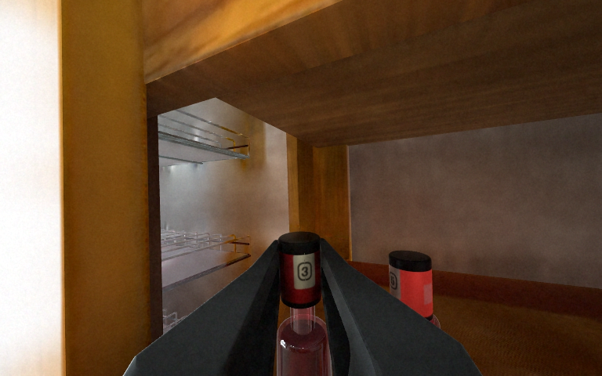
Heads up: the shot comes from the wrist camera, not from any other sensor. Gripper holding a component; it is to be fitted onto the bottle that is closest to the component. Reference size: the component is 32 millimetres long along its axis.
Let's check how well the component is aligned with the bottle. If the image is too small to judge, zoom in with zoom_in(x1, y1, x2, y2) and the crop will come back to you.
zoom_in(230, 220, 360, 350)
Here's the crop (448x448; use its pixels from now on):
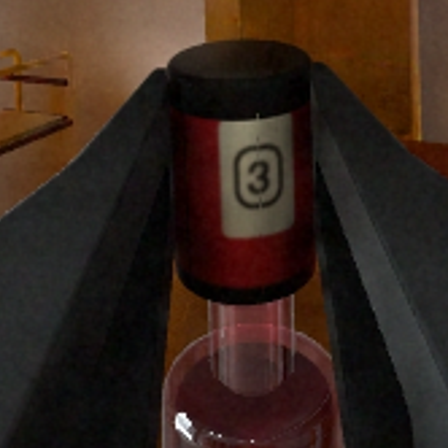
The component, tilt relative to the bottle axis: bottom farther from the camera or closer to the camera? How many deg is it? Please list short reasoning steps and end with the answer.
Bottom at (246, 260)
30 mm back along its center line: (239, 68)
If it were straight, that would be at (241, 64)
The difference has a component of 3.9 px closer to the camera
At about 1.51 px/mm, that's 3.9 / 1.51 = 2.6 mm
Its back end leans asin(2.6 / 30) = 5° that way, so its bottom points farther from the camera
So: 5° farther
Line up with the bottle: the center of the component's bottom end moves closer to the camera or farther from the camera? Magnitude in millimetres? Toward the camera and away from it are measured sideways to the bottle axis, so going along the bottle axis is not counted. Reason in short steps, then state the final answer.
Bottom at (246, 260), bottle at (250, 286)
Gap along the axis ≈ 3.9 mm
Pushed straight on, it lands at (246, 285)
Its miss has a component of 0.7 px farther from the camera
Scale that way ≈ 3.48 px/mm
Offset = 0.7 / 3.48 = 0.2 mm
So: 0.2 mm closer
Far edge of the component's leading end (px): (245, 222)
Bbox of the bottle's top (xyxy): [208, 264, 293, 310]
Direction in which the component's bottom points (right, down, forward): [0.03, 1.00, 0.07]
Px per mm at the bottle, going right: 6.5
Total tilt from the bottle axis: 5°
